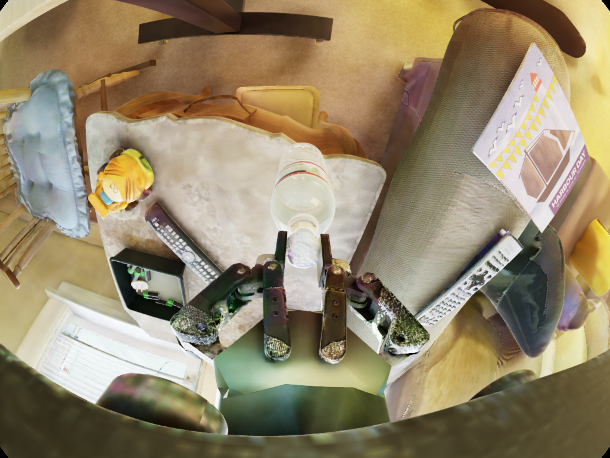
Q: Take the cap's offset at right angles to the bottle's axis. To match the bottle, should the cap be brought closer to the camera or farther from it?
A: Farther
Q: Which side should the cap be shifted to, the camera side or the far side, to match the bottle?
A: The far side, 5.9 mm.
